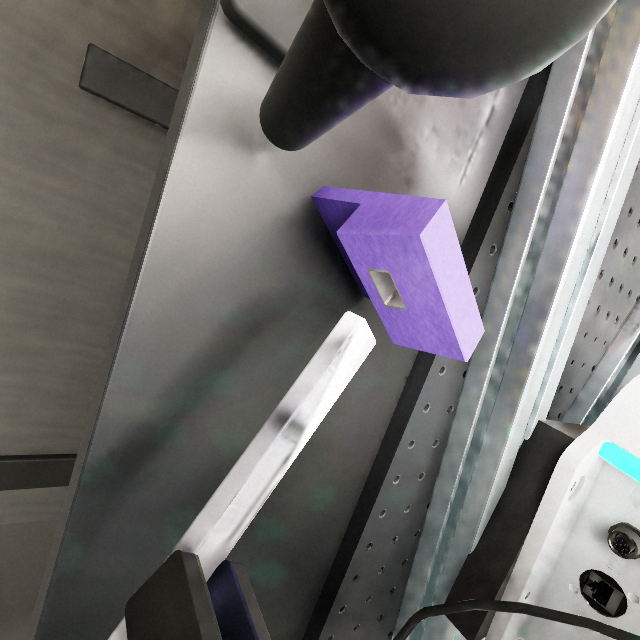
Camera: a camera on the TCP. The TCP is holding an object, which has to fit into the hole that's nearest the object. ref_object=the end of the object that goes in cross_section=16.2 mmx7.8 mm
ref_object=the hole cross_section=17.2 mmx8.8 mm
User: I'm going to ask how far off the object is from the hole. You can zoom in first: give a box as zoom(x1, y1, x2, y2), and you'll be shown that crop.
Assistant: zoom(250, 210, 490, 450)
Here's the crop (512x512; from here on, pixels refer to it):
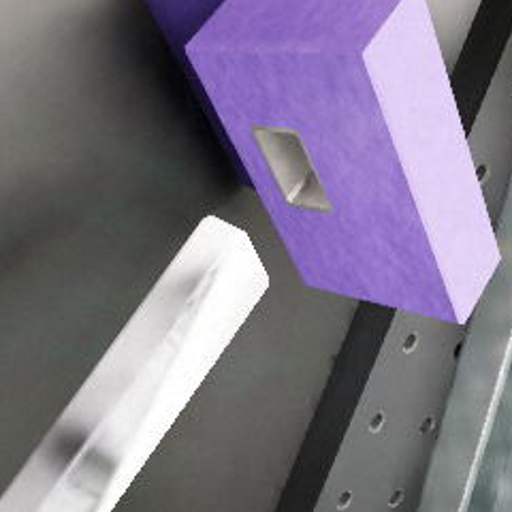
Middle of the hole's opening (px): [292, 170]
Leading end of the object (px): [242, 243]
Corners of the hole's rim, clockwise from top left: [252, 129], [296, 134], [330, 210], [288, 202]
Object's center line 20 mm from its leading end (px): [169, 345]
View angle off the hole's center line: 58°
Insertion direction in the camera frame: [0.57, -0.72, 0.39]
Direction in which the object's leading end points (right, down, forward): [0.59, -0.79, 0.19]
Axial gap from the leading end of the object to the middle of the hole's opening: 16.4 mm
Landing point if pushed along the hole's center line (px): [294, 172]

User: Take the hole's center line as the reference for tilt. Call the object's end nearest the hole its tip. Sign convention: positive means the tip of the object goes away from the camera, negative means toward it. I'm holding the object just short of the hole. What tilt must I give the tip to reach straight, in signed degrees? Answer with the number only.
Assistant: 12

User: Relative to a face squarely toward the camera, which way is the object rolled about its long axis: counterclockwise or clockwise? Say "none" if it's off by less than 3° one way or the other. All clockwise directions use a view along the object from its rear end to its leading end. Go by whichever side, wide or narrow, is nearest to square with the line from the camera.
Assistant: Counterclockwise

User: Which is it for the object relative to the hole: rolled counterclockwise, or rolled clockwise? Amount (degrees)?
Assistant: 11° clockwise
